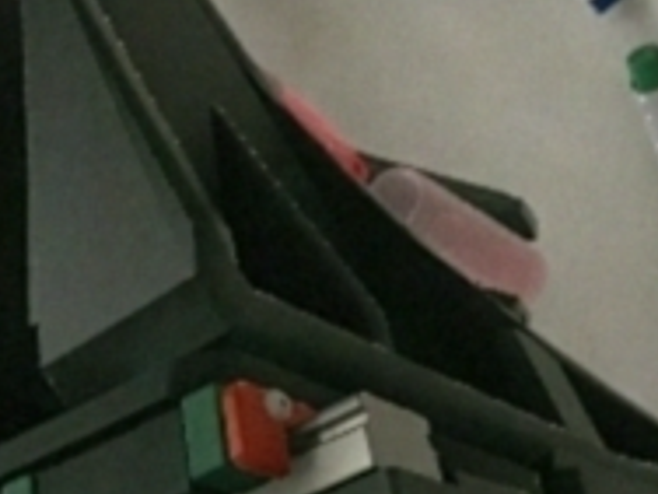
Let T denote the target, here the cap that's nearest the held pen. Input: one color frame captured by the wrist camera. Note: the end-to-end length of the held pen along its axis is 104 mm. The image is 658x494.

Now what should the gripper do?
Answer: Shift the held pen 5.9 mm further from the camera. Then push it straight in.
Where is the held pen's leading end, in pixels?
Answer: (363, 179)
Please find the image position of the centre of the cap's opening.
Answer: (392, 200)
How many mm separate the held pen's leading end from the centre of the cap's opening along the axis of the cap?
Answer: 14.1 mm
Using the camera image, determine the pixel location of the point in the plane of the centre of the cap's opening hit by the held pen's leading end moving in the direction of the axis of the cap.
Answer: (414, 212)
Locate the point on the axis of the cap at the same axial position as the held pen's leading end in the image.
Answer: (341, 166)
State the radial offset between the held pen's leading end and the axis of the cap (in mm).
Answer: 5.9
